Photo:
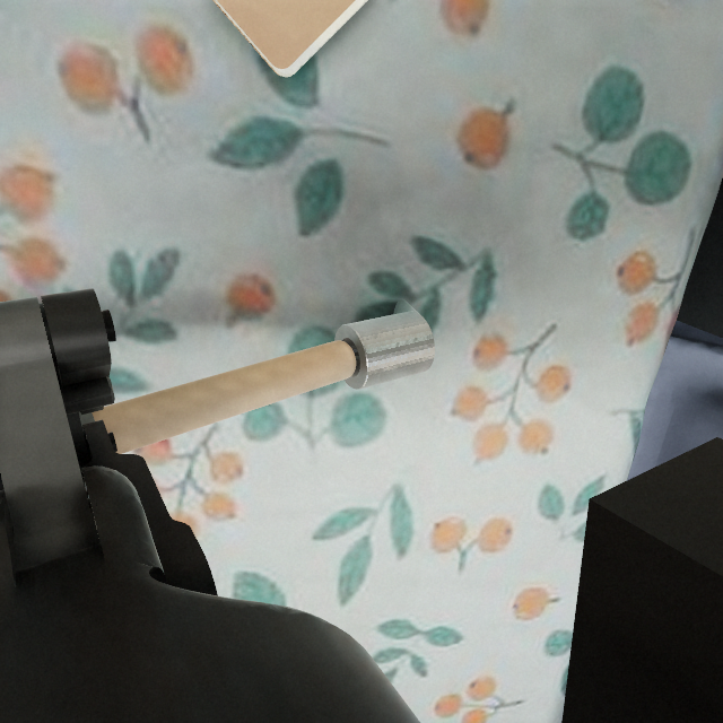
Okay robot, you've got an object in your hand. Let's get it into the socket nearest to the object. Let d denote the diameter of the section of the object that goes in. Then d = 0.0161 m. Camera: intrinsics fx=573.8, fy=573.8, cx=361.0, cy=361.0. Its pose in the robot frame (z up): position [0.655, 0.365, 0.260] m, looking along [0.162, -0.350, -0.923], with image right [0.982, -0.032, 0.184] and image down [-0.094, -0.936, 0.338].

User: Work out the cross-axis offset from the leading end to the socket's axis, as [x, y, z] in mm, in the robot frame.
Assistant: [-1.2, -1.7, -3.3]

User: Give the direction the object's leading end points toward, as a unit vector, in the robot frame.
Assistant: [0.89, 0.01, -0.46]

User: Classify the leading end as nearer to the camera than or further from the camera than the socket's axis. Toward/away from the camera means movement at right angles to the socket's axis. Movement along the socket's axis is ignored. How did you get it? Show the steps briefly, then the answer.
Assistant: Leading end at [349, 357], socket at [349, 357]
Gap along the axis ≈ 2.1 mm
Pushed straight in, it lands at [353, 356]
Its miss has a component of 4.3 px nearer to the camera
Scale that way ≈ 1.11 px/mm
Offset = 4.3 / 1.11 = 3.9 mm
Answer: Nearer

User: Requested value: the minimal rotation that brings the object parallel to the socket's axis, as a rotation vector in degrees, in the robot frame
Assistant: [0, -7, -1]

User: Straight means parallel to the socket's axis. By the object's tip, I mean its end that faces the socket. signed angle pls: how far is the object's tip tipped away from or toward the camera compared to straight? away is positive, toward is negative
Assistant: +6°

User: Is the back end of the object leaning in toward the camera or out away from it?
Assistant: toward

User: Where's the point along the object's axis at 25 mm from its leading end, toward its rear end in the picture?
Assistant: [298, 372]

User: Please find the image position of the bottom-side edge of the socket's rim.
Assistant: [354, 377]

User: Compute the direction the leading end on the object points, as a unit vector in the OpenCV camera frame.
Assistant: [0.78, -0.25, 0.57]

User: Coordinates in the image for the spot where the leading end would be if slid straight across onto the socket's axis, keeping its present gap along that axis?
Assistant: [345, 358]

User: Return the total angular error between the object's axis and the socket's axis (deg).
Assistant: 7
